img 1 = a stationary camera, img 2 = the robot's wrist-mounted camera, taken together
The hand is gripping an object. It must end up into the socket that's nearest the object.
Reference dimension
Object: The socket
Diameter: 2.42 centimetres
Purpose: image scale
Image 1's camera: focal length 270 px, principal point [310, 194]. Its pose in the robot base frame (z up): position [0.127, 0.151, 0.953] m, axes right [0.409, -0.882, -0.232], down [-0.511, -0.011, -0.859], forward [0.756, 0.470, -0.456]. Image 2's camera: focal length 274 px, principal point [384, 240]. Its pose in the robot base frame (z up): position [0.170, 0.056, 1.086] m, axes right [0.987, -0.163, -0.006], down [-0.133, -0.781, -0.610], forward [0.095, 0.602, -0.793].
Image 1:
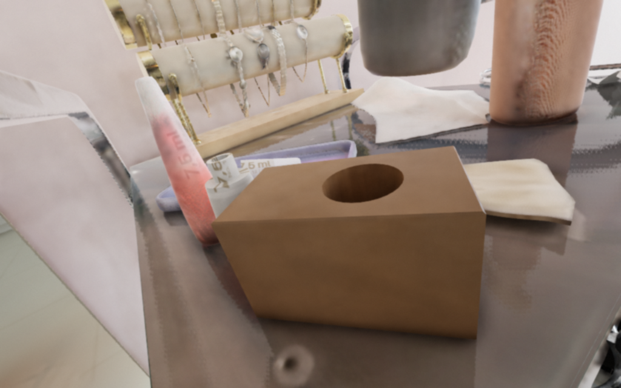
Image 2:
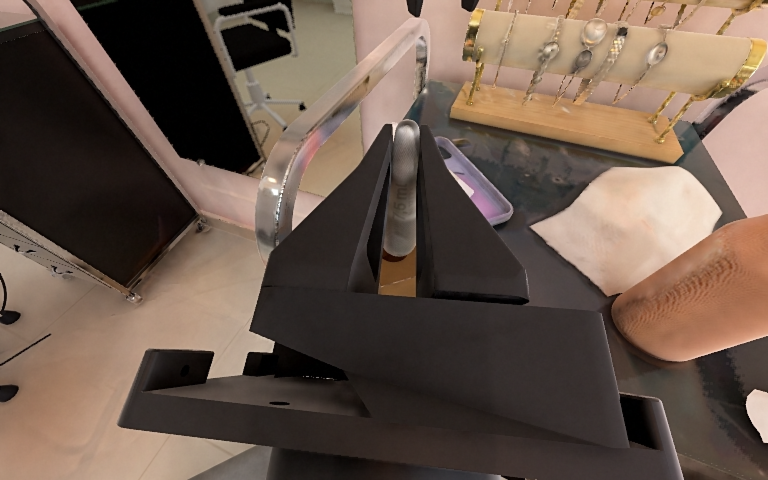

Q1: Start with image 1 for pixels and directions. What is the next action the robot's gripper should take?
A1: Swing the object's tail end 7 degrees left and 3 degrees away from the camera, pivoting on its bottom. Shift the object 15.5 mm left and 3.8 mm away from the camera. Then guide it straight in.
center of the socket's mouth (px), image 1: [361, 181]
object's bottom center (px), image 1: [412, 68]
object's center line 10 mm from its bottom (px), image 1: [415, 14]
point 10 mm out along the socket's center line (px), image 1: [356, 149]
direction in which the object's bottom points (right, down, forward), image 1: [0.13, 0.84, 0.53]
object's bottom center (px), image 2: [398, 243]
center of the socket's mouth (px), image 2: [393, 248]
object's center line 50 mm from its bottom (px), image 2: [402, 192]
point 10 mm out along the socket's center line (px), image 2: [393, 240]
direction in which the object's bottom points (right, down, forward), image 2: [0.01, 0.50, 0.86]
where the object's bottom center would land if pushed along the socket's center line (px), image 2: [397, 266]
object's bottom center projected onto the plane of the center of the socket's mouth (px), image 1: [418, 180]
